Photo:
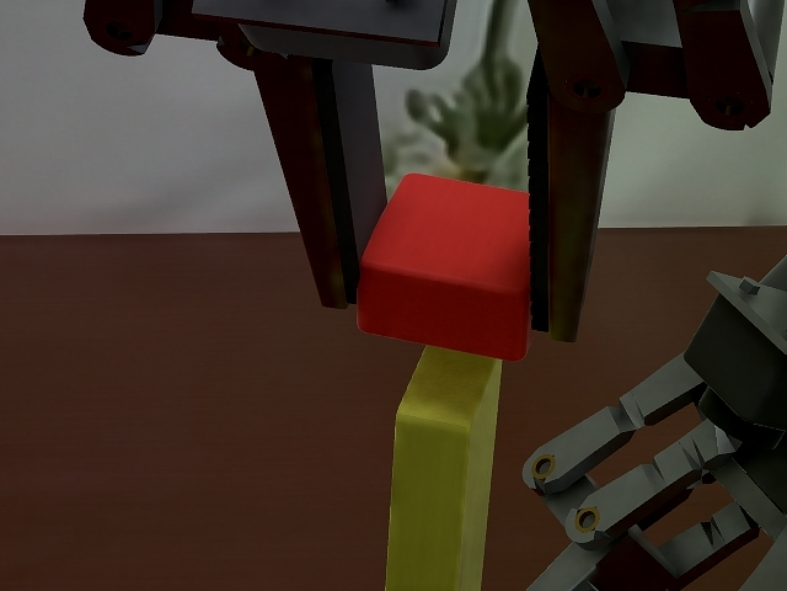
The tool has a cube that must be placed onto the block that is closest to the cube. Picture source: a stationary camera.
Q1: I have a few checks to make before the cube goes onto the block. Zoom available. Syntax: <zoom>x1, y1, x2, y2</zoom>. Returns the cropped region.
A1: <zoom>290, 190, 580, 480</zoom>
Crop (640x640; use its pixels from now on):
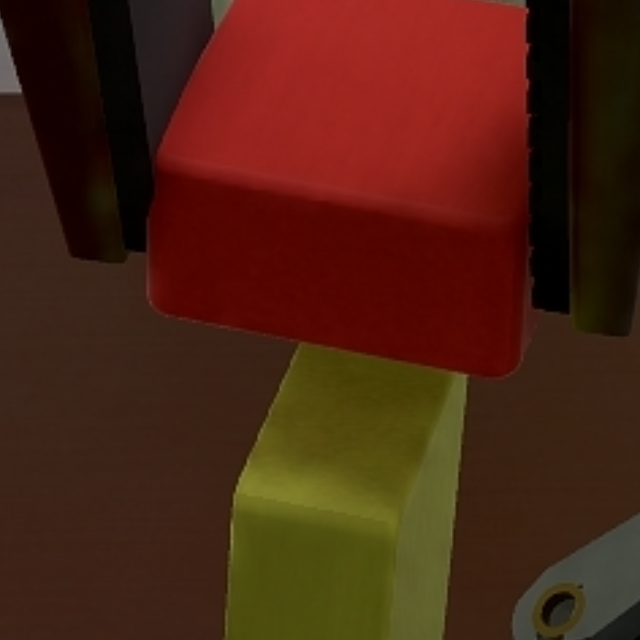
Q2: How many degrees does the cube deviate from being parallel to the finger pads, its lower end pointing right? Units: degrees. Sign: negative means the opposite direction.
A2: 0
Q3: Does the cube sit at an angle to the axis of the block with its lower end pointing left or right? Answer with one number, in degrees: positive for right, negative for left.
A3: 1
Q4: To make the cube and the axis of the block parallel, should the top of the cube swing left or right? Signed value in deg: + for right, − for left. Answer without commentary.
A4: 1
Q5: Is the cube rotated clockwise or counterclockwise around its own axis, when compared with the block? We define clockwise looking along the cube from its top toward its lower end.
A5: Clockwise
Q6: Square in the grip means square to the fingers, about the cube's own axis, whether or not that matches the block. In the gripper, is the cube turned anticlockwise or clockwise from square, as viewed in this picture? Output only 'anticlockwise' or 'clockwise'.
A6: clockwise
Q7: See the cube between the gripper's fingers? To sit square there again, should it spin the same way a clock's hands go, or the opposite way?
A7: It should spin the opposite way to a clock's hands, by 4°.
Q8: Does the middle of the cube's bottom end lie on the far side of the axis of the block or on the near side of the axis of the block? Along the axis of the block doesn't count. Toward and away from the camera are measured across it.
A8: Far side
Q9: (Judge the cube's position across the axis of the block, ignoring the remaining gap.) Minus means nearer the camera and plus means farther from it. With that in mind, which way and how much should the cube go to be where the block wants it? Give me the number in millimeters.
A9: -4.3 mm
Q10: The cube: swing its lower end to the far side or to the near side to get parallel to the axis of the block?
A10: Near side
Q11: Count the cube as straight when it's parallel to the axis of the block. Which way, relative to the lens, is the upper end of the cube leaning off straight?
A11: Toward the lens
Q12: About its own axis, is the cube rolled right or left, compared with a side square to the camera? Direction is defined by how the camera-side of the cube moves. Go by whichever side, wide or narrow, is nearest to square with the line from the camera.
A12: Left
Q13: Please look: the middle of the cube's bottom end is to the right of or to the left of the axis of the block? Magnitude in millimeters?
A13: Right, 0.8 mm
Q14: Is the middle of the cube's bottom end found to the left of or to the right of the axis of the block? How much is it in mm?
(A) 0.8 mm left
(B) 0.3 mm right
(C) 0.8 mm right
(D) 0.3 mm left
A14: C
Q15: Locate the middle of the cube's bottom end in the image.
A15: (376, 243)
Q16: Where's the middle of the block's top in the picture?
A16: (356, 404)
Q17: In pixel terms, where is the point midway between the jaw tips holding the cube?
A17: (370, 172)
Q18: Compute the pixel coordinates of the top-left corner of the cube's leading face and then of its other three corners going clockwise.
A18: (250, 108), (603, 172), (513, 391), (139, 317)
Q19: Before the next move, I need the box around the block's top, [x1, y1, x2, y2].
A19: [230, 297, 475, 520]
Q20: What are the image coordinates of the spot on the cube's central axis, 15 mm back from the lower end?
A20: (382, 86)
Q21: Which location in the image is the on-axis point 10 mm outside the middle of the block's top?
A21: (363, 300)
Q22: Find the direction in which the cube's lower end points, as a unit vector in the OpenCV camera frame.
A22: [-0.01, 0.80, 0.59]
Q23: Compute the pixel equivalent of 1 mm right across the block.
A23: 12.6
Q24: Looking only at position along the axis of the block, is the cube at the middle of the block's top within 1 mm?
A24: No
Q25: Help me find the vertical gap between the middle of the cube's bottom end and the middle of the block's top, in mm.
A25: 12.6 mm
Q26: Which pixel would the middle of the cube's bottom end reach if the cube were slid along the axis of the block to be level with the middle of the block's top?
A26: (367, 374)
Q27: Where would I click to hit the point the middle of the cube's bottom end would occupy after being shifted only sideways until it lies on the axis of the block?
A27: (365, 272)
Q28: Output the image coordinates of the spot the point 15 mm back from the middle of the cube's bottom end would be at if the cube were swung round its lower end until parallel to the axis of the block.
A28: (387, 80)
